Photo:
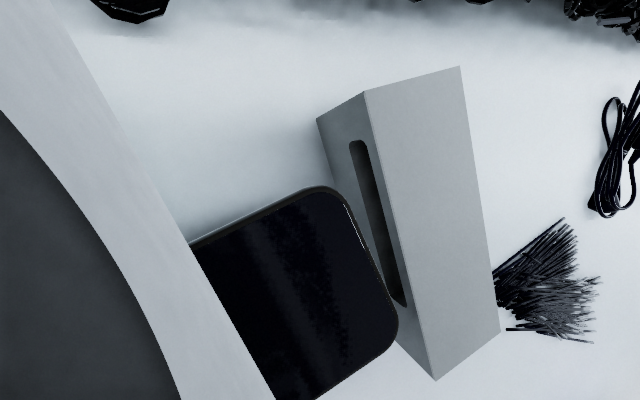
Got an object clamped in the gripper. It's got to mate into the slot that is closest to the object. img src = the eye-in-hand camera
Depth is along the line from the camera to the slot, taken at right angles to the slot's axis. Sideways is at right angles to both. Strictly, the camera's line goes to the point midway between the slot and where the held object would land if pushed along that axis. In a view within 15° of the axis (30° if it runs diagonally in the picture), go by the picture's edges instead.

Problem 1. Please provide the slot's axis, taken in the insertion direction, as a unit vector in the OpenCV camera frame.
[0.89, -0.35, 0.30]
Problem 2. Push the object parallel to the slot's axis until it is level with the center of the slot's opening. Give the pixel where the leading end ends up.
[389, 246]
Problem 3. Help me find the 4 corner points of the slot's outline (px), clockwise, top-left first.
[347, 142], [364, 138], [408, 311], [389, 295]
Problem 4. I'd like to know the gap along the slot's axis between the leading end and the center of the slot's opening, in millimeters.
9.3 mm
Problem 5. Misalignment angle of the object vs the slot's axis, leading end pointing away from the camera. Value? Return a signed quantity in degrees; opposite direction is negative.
-6
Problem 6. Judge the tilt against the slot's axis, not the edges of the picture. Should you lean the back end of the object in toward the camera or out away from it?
toward
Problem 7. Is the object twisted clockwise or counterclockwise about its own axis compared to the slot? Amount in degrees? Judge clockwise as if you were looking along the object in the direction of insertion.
counterclockwise, 7°
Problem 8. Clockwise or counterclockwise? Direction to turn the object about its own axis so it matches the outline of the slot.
clockwise
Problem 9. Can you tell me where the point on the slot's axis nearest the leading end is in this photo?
[360, 237]
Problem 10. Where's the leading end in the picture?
[370, 256]
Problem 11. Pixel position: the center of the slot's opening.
[378, 228]
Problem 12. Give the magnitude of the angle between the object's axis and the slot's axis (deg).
7°
